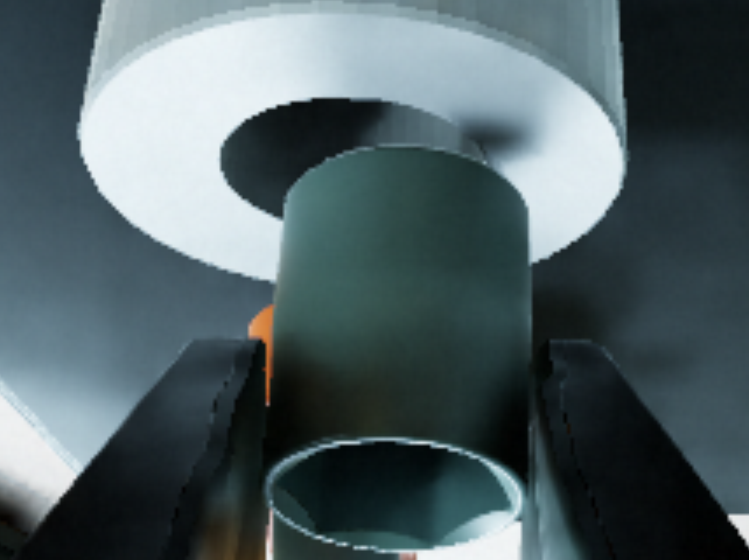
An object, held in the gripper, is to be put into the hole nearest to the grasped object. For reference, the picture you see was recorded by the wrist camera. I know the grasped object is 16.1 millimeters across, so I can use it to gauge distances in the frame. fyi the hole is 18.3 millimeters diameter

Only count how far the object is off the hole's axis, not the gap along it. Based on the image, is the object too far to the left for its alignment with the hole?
No

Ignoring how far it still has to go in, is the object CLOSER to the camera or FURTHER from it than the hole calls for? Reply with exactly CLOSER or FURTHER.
CLOSER

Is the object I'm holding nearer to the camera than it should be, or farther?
It's nearer than it should be.

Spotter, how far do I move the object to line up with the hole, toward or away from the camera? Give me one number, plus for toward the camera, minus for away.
-2.4 mm

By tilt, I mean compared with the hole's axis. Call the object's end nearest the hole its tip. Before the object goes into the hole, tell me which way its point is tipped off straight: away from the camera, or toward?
Away

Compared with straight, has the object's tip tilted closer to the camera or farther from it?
Farther from the camera.

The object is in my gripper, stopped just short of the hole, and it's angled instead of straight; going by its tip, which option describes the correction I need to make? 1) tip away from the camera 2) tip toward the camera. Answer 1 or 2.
2
